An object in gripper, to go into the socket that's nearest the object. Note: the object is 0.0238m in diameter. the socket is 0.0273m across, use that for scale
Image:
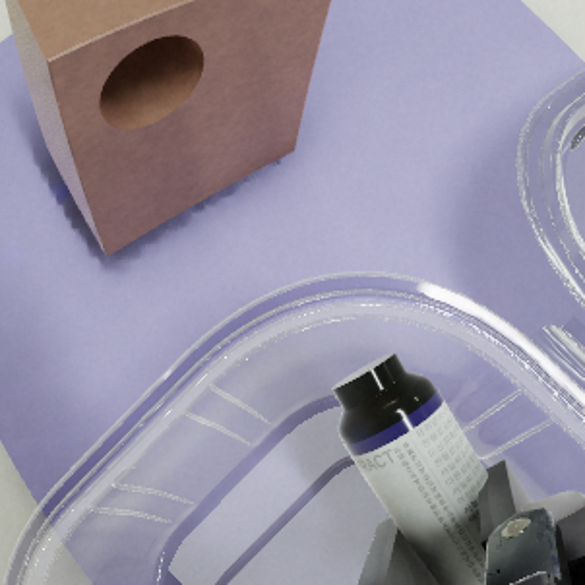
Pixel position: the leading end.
(363, 370)
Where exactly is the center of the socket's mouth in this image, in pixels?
(152, 84)
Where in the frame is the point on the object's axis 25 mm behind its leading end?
(421, 467)
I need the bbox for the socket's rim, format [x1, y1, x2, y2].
[99, 35, 204, 129]
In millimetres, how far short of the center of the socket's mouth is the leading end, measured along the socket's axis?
79.5 mm
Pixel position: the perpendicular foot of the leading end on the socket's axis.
(359, 362)
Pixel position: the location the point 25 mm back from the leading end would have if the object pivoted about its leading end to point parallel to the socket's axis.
(438, 459)
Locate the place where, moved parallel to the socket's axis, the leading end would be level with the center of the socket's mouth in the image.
(173, 117)
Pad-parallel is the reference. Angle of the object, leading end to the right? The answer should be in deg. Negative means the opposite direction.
1
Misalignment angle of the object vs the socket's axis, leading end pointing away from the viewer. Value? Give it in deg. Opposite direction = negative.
-10
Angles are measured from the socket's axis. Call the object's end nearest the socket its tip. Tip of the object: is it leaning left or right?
Right.
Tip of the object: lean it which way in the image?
Left
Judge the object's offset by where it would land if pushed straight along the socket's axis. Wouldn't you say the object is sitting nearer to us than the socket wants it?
No
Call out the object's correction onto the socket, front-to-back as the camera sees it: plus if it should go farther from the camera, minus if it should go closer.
-16.3 mm
